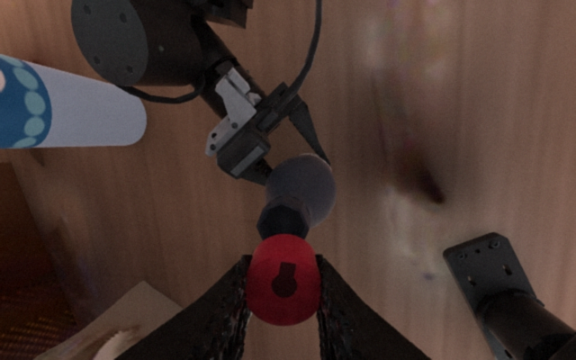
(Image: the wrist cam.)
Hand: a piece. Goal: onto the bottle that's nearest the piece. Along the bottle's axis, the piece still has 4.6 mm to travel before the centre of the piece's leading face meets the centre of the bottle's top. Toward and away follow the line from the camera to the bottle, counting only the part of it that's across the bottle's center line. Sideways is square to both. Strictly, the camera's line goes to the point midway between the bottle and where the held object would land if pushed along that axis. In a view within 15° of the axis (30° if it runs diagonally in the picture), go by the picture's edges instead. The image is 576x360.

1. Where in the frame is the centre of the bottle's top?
(282,227)

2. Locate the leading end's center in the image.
(284,264)

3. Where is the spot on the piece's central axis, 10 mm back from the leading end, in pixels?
(283,278)

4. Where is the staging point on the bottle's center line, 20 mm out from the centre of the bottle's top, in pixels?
(271,247)

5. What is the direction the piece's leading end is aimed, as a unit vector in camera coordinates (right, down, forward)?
[0.02, -0.19, 0.98]

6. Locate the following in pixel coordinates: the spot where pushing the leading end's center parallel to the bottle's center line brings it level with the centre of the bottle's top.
(286,258)

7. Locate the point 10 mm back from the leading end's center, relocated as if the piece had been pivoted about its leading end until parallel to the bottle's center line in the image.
(280,277)

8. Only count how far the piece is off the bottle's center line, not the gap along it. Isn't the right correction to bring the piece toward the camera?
Yes

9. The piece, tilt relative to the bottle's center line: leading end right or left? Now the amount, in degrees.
8.8 deg left

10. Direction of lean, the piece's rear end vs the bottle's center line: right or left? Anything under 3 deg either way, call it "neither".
right

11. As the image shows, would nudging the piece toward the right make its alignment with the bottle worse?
Yes

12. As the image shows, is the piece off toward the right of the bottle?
Yes
